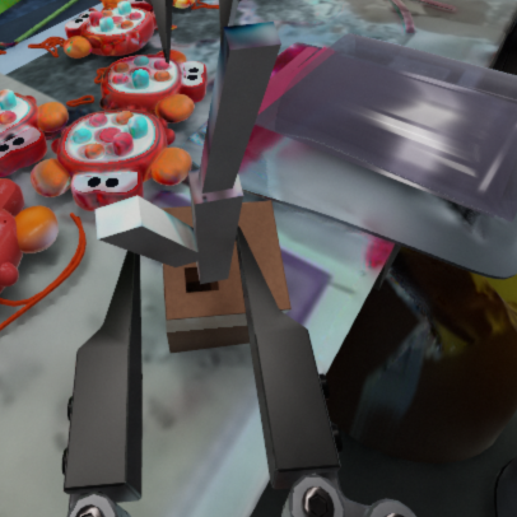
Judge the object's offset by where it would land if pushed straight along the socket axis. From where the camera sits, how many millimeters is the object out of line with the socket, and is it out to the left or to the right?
3.0 mm, to the right

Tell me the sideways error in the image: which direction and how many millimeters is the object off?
Right, 3.0 mm

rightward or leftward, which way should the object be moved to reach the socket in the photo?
leftward

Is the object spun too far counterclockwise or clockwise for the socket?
Counterclockwise

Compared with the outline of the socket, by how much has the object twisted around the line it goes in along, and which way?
Anticlockwise, 5°.

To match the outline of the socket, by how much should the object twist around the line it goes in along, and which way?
Clockwise, 5°.

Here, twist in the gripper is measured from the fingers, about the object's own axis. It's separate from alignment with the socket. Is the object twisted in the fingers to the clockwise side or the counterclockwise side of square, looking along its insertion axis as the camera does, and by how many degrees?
the counterclockwise side, 5 degrees

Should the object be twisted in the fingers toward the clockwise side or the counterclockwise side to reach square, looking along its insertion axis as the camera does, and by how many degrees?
the clockwise side, 5 degrees

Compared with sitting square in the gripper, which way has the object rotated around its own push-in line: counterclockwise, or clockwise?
It has rotated counterclockwise, by 5 degrees.

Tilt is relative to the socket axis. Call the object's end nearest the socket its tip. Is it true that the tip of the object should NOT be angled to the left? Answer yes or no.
no
